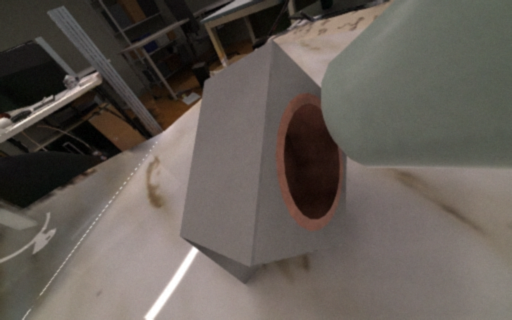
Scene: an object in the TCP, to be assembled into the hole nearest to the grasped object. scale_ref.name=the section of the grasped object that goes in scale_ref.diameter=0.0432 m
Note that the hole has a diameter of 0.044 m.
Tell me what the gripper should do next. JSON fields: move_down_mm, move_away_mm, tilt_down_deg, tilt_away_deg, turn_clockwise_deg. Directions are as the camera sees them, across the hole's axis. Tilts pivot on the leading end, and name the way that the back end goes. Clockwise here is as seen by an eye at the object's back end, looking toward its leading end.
{"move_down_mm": 12.6, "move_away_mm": 6.2, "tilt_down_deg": 12, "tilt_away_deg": -9, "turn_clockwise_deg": 0}
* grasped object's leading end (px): (327, 124)
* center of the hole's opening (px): (317, 160)
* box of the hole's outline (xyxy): [283, 103, 339, 219]
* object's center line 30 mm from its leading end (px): (445, 77)
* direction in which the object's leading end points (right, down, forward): [-0.77, 0.29, 0.56]
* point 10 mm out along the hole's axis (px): (343, 159)
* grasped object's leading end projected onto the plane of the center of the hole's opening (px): (305, 128)
